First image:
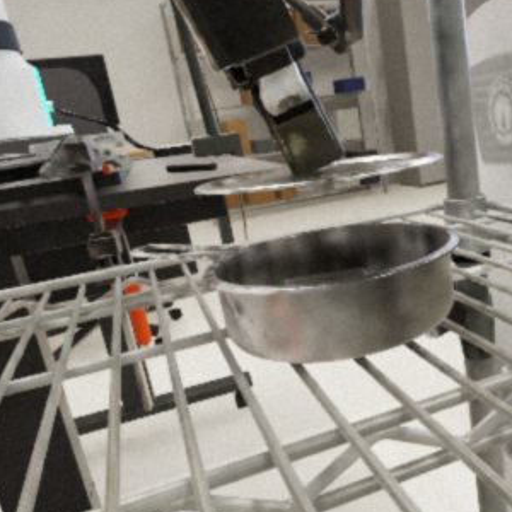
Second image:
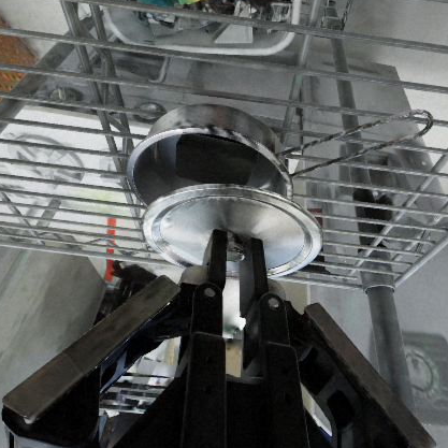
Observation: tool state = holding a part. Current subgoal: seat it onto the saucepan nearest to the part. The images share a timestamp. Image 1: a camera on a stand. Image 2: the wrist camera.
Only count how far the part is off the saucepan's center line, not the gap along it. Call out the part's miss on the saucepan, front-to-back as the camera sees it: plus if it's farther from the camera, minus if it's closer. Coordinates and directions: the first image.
+17.7 mm
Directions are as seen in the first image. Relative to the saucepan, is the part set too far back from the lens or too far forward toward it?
Too far back from the lens, 17.7 mm.
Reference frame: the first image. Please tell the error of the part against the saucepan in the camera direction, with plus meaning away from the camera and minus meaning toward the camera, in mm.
+17.7 mm
